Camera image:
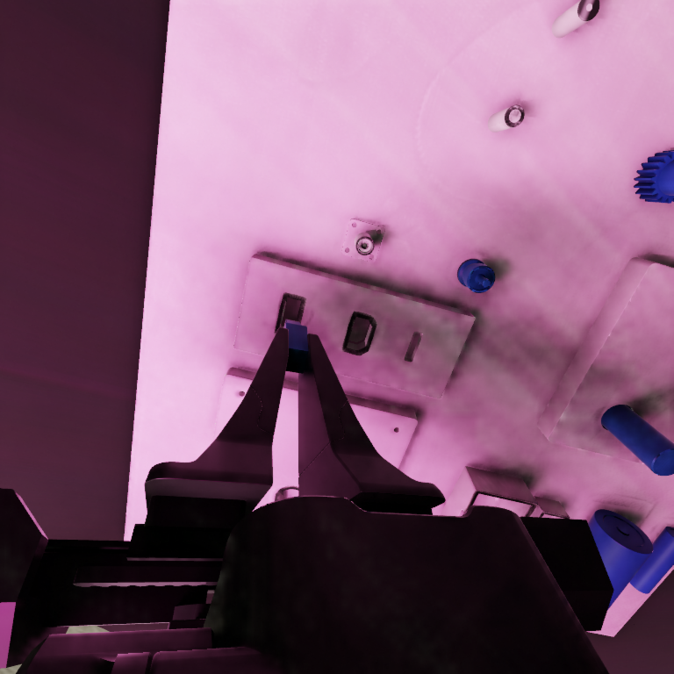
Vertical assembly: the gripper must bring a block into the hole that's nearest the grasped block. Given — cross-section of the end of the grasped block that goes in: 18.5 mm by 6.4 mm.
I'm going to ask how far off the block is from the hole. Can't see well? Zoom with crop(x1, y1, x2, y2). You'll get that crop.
crop(240, 270, 360, 390)
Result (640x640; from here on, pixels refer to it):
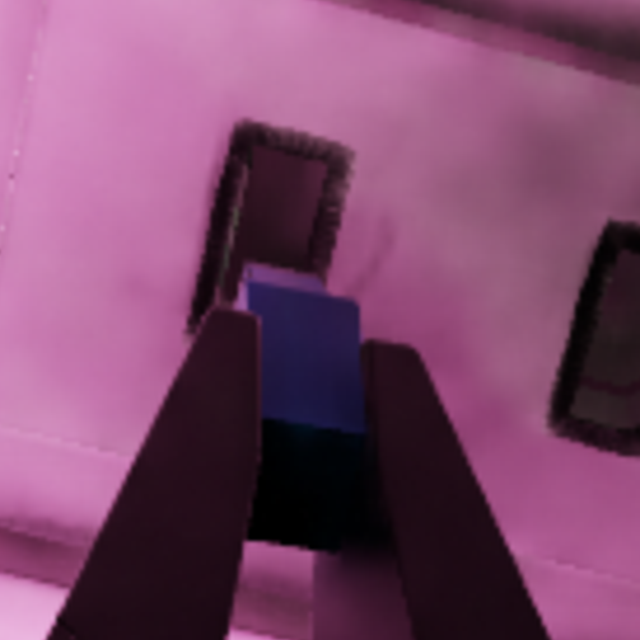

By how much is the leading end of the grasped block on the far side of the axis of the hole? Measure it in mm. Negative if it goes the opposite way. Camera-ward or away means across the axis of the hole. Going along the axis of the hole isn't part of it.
3.1

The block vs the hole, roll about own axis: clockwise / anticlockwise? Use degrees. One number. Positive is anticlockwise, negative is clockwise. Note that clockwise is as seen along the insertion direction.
-0.3

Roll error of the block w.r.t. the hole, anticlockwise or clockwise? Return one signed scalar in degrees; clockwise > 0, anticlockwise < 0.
0.3
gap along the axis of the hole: 20.4 mm
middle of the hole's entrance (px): (266, 248)
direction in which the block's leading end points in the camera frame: [-0.22, -0.32, 0.92]
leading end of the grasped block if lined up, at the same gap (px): (238, 328)

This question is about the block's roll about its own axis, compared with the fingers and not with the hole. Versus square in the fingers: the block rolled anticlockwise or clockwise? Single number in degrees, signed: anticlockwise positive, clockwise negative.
0.4

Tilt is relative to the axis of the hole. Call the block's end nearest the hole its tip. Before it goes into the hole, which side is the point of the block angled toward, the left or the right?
It's angled toward the left.

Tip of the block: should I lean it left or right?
Right.
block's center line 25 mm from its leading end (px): (293, 478)
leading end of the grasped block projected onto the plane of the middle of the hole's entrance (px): (284, 286)
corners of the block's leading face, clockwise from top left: (245, 261), (319, 275), (270, 474), (198, 462)

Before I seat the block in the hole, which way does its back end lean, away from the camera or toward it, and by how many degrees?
Toward the camera, by 7.6 degrees.

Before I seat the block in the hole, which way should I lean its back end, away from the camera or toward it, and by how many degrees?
Away from the camera, by 7.6 degrees.
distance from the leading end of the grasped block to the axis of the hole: 4.1 mm
